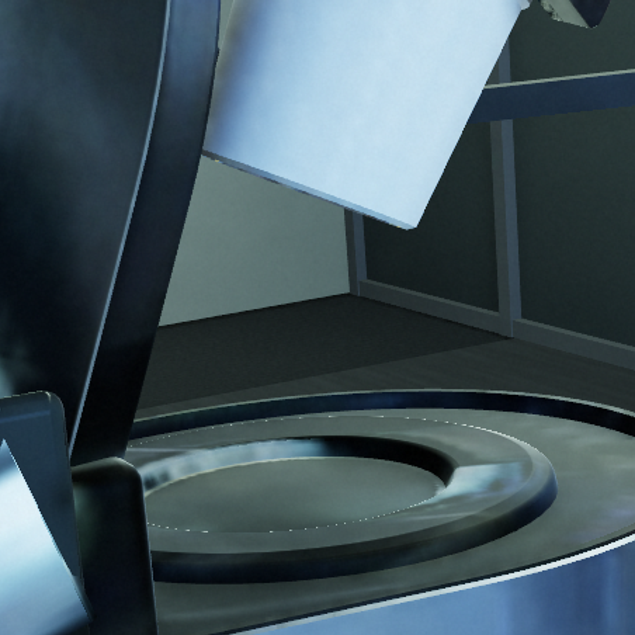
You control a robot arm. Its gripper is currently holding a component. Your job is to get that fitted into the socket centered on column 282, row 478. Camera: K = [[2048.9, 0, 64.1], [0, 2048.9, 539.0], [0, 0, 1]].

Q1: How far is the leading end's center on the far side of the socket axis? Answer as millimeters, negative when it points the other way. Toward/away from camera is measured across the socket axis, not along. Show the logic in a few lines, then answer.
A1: Leading end at [302, 192], socket at [282, 478]
Gap along the axis ≈ 44.1 mm
Pushed straight in, it lands at [323, 463]
Its miss has a component of 12.0 px farther from the camera
Scale that way ≈ 1.64 px/mm
Offset = 12.0 / 1.64 = 7.3 mm
Final answer: 7.3

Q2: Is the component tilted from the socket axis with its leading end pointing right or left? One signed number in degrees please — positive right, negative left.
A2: -25

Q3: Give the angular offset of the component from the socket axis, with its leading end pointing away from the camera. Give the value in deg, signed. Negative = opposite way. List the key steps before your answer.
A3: If it were straight, the component would be seen about 82° from end-on
It's seen about 91° from end-on
Its upper end leans 91 - 82 = 9° farther from the camera, so its leading end points closer to the camera
Final answer: -9
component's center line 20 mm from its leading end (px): [348, 68]
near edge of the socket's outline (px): [284, 528]
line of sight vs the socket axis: 75°
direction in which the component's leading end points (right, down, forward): [-0.34, 0.92, 0.18]
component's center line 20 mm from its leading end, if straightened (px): [293, 62]
